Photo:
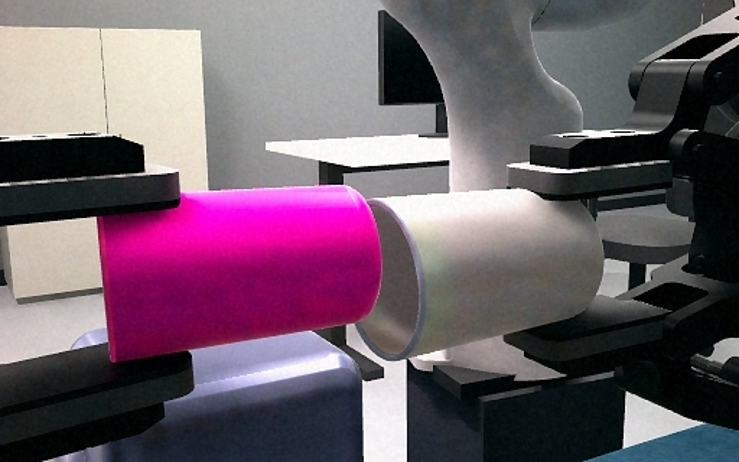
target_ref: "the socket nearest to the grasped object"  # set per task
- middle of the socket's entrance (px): [377, 280]
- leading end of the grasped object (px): [363, 252]
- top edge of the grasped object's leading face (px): [356, 189]
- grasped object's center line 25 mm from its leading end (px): [249, 264]
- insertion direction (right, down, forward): [0.87, -0.11, 0.48]
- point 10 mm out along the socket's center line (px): [337, 286]
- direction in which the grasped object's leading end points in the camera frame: [0.94, -0.09, 0.33]
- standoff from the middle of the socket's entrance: 3.2 mm
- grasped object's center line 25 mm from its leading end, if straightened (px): [254, 267]
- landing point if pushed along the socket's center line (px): [376, 250]
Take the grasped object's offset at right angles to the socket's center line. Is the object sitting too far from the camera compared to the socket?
No
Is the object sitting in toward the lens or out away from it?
in
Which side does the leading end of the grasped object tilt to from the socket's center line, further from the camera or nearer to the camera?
nearer
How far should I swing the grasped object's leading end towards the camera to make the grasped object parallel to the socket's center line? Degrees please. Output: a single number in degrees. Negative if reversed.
-9
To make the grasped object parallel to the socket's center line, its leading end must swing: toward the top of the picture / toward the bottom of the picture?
up
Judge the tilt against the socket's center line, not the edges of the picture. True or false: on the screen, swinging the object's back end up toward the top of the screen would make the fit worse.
True
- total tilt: 9°
